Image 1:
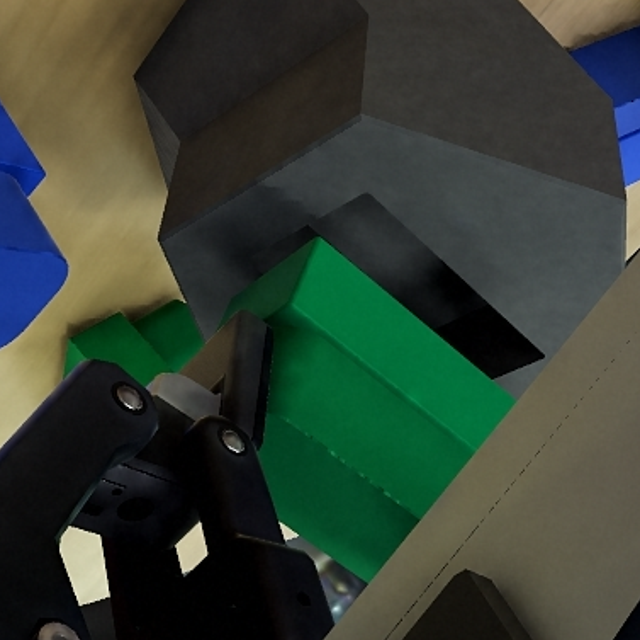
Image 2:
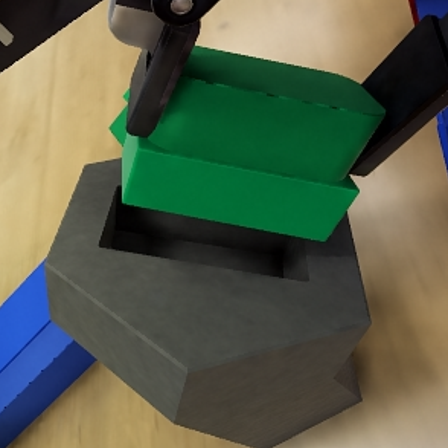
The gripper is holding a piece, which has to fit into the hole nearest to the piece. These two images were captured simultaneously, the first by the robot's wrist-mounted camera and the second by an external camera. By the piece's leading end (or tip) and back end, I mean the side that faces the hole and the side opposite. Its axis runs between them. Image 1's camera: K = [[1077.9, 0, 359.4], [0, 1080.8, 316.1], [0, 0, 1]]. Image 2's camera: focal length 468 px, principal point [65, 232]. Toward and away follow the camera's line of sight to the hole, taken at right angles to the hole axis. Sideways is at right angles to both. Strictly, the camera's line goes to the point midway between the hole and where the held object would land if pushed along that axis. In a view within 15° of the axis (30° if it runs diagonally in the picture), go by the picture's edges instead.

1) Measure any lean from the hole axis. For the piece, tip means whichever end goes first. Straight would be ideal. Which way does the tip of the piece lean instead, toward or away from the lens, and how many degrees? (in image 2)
Toward the lens, 7°
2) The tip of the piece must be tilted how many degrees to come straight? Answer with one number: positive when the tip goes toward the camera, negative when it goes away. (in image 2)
-7°
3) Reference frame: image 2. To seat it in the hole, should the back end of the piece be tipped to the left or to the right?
left
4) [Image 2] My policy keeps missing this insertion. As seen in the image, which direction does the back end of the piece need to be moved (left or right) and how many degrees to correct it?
Left, 10 degrees
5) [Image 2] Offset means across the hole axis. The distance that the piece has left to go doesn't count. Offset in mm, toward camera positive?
-3 mm
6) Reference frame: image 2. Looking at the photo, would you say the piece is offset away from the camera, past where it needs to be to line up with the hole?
Yes
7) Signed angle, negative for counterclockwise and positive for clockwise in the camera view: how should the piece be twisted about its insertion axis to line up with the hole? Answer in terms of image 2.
10°
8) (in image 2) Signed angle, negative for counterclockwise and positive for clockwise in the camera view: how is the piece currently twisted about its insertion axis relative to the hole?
-10°
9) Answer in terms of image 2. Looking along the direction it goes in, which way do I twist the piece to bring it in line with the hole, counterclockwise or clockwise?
Twist it 10° clockwise.
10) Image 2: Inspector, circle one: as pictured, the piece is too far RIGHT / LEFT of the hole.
Right
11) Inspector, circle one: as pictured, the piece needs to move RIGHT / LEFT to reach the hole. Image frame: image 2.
Left
